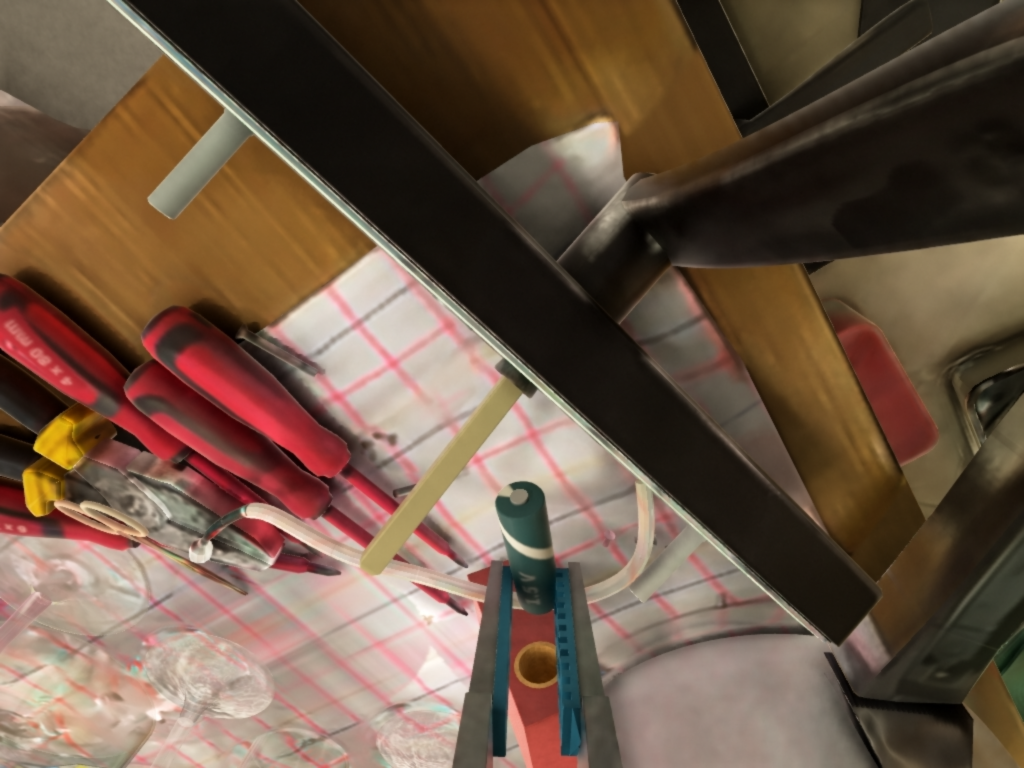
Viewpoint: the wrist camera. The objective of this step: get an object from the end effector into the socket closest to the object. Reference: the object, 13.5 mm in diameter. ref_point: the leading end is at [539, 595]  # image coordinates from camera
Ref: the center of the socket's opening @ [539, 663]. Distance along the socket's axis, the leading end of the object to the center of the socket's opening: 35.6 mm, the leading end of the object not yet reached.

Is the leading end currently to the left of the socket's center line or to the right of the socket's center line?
right
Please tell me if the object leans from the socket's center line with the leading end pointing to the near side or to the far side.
far side
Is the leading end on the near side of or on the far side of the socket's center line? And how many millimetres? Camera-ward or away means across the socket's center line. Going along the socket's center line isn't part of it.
3 mm to the near side
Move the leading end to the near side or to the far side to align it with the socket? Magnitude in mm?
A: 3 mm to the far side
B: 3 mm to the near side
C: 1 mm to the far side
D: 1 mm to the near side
A
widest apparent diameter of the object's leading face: 43 px
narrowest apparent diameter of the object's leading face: 39 px
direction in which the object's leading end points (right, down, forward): [0.14, 0.79, 0.60]
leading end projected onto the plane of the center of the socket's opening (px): [551, 669]
